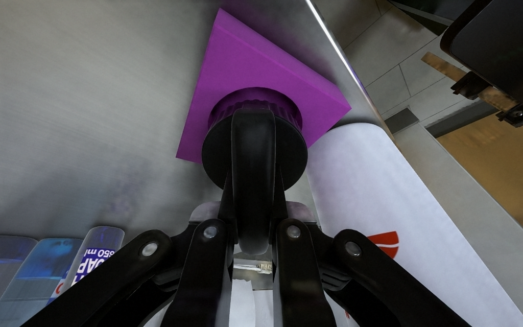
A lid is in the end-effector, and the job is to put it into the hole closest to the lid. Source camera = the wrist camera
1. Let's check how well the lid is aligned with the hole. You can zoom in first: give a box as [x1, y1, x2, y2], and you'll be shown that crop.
[130, 70, 370, 310]
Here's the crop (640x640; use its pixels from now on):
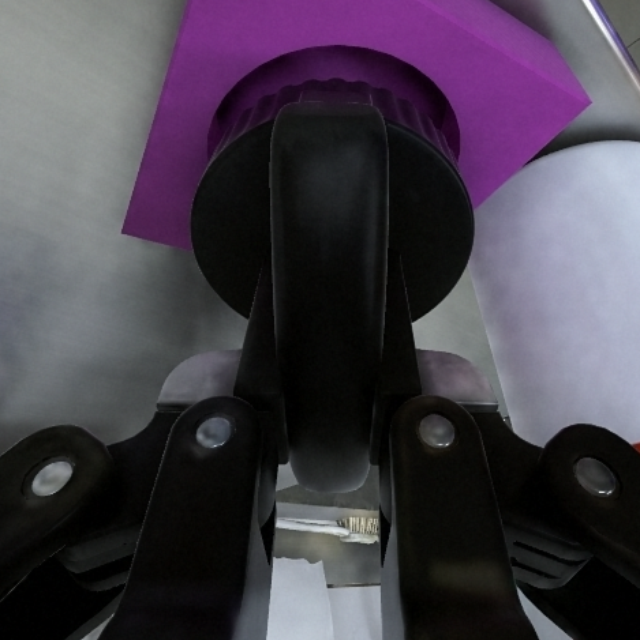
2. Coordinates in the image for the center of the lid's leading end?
[335, 204]
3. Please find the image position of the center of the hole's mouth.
[335, 165]
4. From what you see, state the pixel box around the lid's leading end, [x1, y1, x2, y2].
[208, 77, 459, 295]
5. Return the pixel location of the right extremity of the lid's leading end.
[459, 199]
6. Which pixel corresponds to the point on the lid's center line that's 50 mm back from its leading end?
[331, 339]
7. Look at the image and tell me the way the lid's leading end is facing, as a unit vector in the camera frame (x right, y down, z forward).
[-0.01, -0.60, 0.80]
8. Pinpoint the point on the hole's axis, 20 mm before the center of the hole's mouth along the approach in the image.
[339, 217]
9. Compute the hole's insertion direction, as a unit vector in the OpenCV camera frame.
[-0.07, -0.79, 0.62]
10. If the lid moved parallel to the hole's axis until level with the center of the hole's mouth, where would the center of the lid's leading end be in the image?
[333, 179]
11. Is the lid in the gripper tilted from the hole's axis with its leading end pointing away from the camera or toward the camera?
away
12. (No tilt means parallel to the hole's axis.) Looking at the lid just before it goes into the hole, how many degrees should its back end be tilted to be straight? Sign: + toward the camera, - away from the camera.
-15°
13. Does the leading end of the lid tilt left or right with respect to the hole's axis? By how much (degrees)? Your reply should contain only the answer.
right, 3°
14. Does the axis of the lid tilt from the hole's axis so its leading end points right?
yes
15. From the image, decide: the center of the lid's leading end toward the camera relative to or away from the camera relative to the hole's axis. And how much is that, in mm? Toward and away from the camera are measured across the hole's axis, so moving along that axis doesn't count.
away, 5 mm
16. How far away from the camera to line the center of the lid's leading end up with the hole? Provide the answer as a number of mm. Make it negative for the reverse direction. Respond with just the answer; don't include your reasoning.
-5
